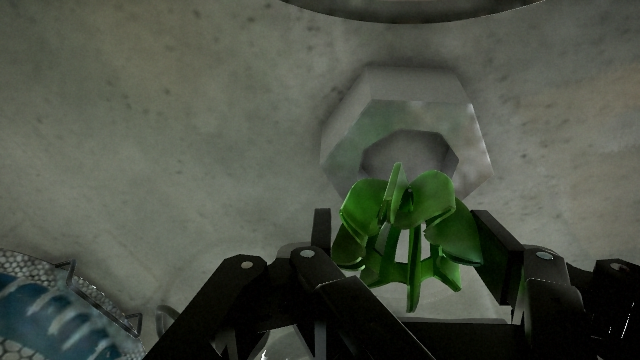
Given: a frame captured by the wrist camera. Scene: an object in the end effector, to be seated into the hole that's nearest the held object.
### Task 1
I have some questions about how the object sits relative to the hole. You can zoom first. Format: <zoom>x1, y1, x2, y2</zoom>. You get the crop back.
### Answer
<zoom>290, 100, 530, 340</zoom>
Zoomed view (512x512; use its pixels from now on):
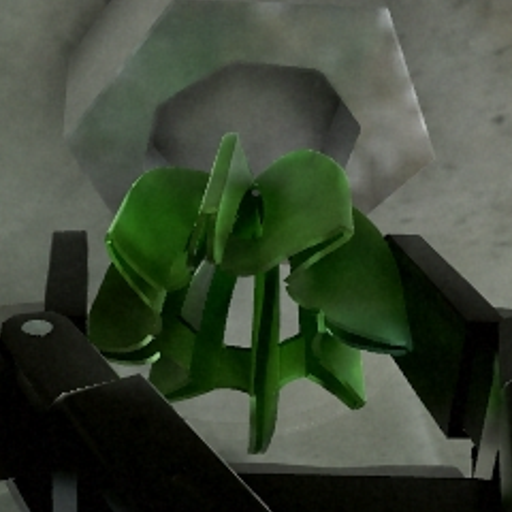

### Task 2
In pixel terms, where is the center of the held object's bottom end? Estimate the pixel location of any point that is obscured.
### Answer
(255, 192)

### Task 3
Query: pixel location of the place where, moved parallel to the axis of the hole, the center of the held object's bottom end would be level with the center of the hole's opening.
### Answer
(248, 158)

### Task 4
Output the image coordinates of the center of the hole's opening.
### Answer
(248, 150)

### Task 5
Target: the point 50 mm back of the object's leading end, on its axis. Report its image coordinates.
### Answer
(234, 343)

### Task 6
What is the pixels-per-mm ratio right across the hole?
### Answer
4.2

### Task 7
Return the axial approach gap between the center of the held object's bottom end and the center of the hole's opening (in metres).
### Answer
0.0129 m

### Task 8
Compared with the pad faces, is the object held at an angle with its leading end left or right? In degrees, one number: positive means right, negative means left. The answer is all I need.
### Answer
14.3

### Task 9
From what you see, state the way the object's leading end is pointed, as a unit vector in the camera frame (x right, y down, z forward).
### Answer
[0.27, -0.53, 0.80]

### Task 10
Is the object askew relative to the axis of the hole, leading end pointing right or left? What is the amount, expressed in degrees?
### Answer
right, 10.8 degrees

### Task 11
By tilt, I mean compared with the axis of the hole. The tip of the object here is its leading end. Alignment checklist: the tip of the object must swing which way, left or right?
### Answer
left

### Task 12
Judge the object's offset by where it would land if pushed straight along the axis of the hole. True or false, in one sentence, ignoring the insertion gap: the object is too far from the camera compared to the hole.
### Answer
True, it is too far from the camera.

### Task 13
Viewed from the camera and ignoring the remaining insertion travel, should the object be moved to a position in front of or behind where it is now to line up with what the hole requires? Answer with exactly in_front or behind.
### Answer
in_front

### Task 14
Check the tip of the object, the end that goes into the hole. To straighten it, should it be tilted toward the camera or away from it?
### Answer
Toward the camera
